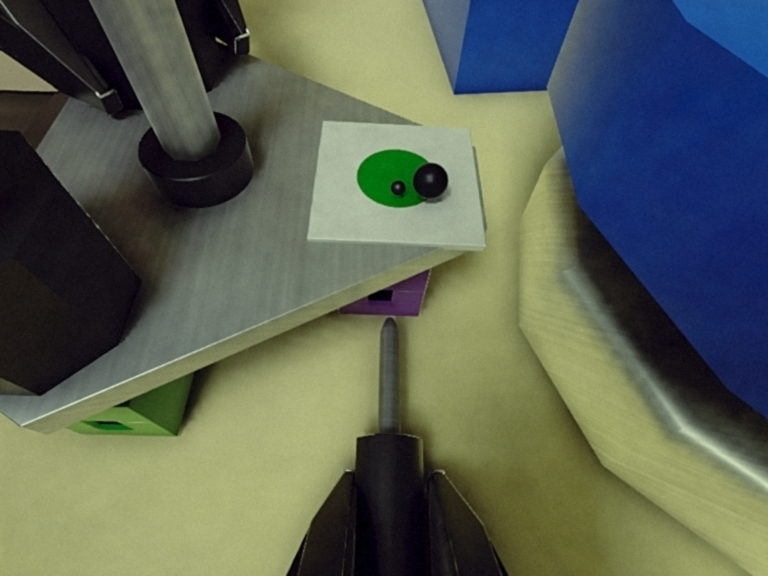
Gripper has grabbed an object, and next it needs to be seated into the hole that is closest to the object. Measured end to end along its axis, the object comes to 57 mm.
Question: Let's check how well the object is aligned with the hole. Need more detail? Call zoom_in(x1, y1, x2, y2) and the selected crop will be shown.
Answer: zoom_in(260, 240, 450, 430)
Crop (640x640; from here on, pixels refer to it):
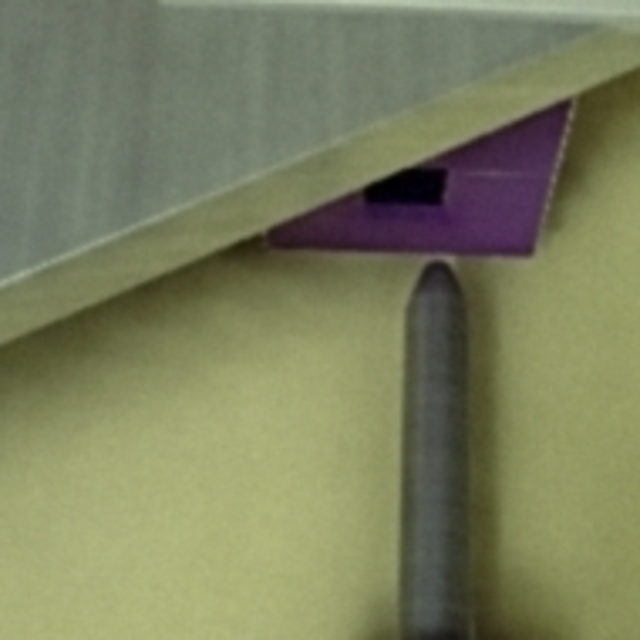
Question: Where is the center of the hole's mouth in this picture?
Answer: (405, 191)
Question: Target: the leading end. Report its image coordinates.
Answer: (437, 263)
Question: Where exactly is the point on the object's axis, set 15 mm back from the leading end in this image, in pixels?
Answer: (436, 457)
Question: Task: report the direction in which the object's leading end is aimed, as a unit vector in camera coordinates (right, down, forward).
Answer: [0.01, -0.87, 0.49]
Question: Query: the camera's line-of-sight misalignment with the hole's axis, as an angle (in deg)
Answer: 60
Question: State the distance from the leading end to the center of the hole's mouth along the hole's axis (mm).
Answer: 5.1
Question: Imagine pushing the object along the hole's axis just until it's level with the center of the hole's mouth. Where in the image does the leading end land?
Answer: (438, 204)
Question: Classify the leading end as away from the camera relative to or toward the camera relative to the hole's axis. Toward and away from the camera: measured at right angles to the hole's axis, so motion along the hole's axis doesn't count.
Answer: Away
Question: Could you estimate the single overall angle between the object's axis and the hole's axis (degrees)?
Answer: 2
